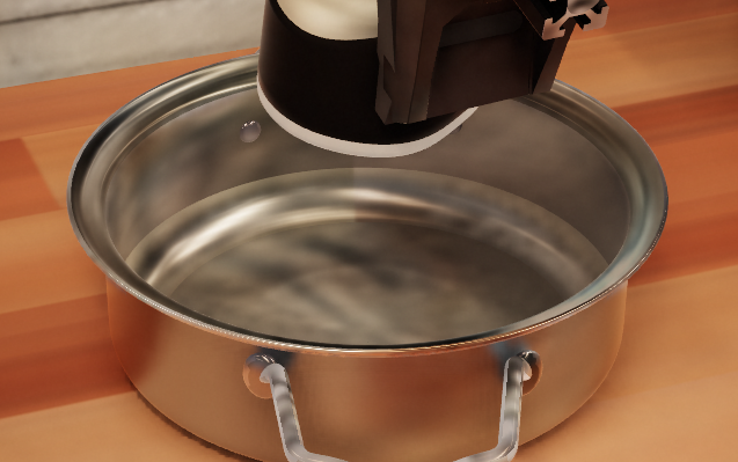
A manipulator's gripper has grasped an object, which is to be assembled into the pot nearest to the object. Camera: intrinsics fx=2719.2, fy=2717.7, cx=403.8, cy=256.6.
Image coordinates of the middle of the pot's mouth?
[368, 183]

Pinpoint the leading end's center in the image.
[372, 90]

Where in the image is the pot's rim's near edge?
[366, 347]

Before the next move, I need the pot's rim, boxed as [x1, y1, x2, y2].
[74, 46, 660, 346]

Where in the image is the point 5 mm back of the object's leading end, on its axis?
[376, 66]

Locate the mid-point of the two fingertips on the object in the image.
[395, 24]

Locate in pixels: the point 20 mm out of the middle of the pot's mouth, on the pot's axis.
[369, 76]

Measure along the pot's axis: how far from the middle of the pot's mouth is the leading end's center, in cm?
1.65 cm

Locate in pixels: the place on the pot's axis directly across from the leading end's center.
[368, 95]

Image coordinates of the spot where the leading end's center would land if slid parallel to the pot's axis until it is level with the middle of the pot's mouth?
[371, 178]

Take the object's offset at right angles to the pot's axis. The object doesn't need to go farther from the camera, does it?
No, it doesn't.

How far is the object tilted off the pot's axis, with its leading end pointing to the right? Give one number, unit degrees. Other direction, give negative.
-6

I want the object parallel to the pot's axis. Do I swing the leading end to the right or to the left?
right

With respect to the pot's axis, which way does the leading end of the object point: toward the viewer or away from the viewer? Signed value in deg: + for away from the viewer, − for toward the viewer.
10

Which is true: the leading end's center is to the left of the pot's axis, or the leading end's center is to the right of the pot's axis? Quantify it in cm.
right, 0.06 cm
